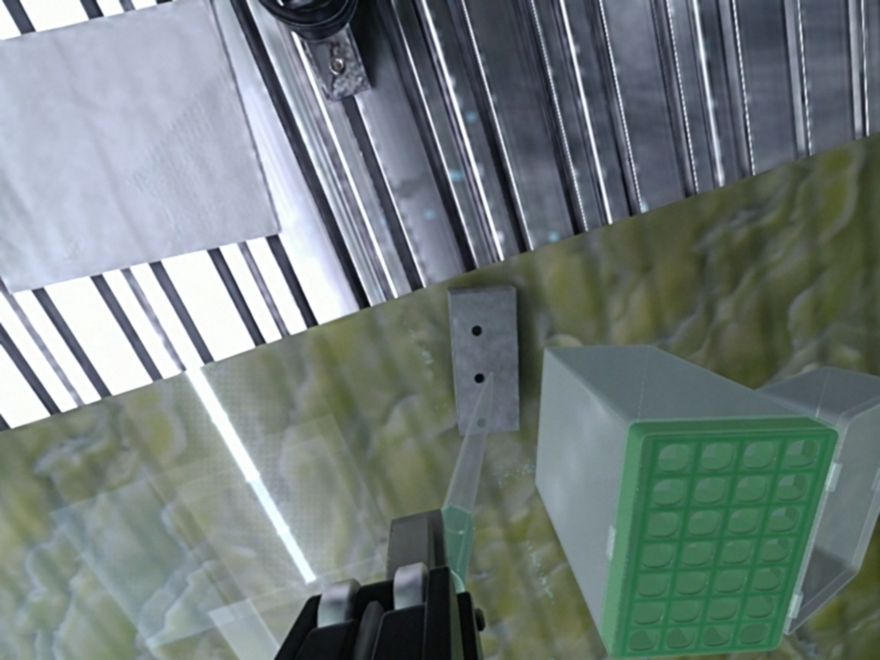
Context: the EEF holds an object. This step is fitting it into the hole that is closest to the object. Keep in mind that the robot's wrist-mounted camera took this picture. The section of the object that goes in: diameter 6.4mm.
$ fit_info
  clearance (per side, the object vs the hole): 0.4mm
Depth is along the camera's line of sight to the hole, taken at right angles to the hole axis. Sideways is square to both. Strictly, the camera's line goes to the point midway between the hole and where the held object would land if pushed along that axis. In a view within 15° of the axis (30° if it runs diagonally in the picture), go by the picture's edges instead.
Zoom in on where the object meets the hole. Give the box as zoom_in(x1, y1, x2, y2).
zoom_in(440, 330, 540, 430)
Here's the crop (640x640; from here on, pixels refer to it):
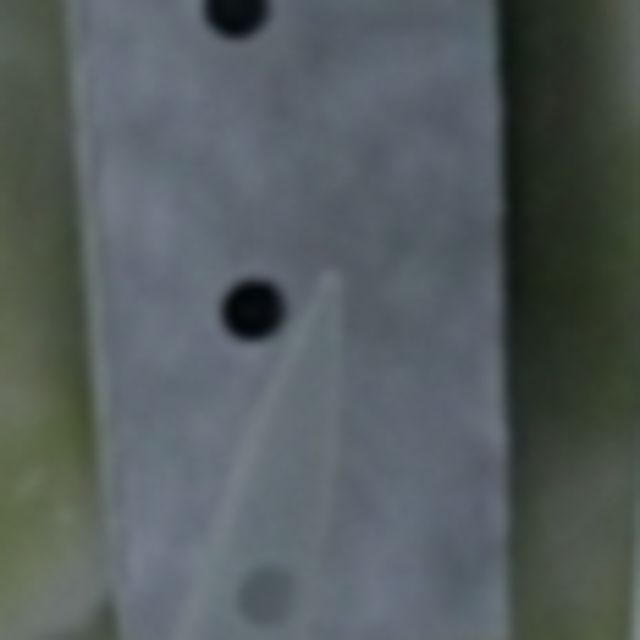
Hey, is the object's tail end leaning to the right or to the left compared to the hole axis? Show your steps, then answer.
Leading end at [331, 279]
50 mm back along its center line: [271, 520]
If it were straight, that would be at [442, 493]
The difference has a component of 166.8 px to the left
At about 11.86 px/mm, that's 166.8 / 11.86 = 14.1 mm
Its tail end leans asin(14.1 / 50) = 16° that way, so its leading end points to the right
So: Left
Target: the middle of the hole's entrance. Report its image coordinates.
[253, 310]
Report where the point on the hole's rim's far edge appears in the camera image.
[267, 339]
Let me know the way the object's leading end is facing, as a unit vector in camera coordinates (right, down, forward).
[0.23, -0.30, 0.93]
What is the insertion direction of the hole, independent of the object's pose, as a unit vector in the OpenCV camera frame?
[-0.05, -0.25, 0.97]
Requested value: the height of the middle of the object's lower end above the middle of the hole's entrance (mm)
0.3
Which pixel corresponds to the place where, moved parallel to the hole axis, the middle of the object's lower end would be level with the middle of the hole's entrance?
[331, 278]
